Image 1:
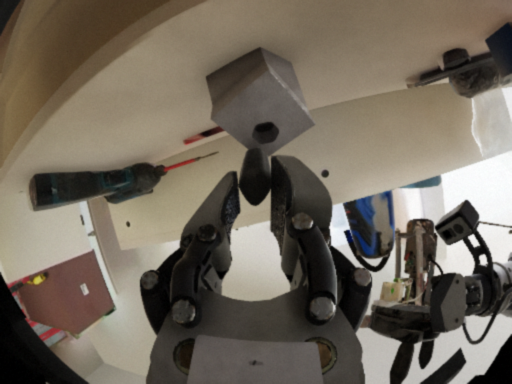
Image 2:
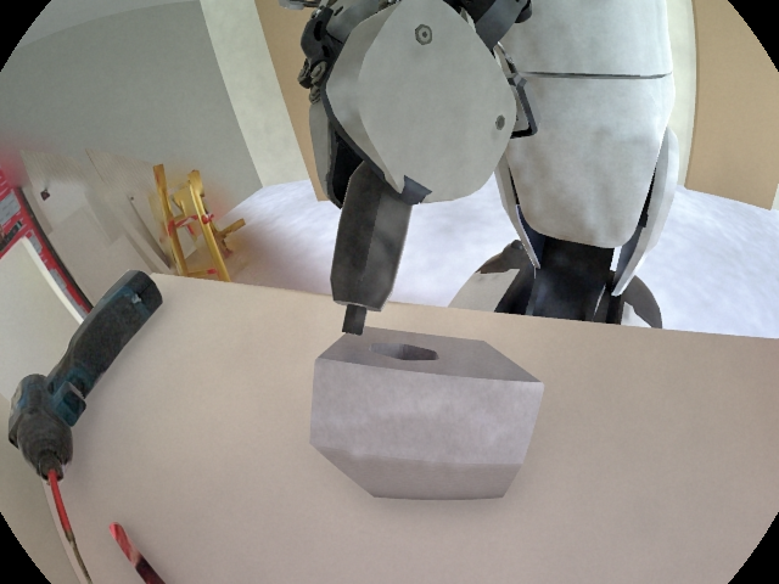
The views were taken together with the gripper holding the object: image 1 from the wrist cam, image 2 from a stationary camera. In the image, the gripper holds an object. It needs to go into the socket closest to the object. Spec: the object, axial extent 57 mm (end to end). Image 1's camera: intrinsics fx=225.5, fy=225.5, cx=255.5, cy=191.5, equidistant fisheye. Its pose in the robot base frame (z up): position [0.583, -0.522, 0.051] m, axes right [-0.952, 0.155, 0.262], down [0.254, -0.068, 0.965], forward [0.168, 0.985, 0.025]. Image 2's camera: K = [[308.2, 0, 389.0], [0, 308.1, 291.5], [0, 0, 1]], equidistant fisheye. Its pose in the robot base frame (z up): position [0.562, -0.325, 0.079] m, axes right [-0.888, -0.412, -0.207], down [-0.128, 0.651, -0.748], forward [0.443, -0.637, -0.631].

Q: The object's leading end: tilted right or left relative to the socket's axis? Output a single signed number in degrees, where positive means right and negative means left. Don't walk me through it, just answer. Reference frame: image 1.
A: 4
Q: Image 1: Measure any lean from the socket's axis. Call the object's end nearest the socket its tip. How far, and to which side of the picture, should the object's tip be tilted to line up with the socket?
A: 4° to the left
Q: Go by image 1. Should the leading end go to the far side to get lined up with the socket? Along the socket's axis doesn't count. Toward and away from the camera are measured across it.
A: no
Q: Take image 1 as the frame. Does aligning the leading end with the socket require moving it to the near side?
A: yes
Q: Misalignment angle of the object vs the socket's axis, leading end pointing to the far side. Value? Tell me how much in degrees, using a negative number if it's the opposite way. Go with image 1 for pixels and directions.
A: 12
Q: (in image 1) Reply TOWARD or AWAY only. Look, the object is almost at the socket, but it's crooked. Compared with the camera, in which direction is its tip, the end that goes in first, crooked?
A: AWAY
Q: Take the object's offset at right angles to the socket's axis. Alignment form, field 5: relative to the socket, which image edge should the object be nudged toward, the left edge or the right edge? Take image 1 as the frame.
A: Right edge
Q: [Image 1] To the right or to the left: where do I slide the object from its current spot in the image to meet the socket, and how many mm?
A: To the right, 9 mm
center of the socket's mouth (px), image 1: [265, 133]
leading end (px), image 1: [255, 150]
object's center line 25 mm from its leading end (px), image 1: [255, 169]
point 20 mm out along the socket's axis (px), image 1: [269, 151]
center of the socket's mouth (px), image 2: [404, 351]
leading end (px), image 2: [352, 334]
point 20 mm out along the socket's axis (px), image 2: [414, 274]
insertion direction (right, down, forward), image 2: [-0.13, 0.99, 0.03]
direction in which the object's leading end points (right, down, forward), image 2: [-0.18, 0.97, -0.17]
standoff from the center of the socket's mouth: 3 mm
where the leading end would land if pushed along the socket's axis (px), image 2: [350, 347]
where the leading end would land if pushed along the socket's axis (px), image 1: [255, 147]
